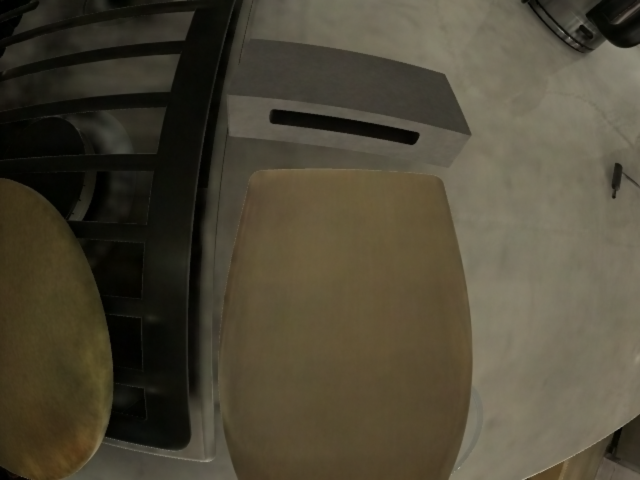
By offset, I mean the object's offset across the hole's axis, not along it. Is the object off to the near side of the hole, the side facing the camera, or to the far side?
near
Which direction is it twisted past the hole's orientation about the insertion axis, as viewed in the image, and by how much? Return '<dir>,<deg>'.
counterclockwise,10.7
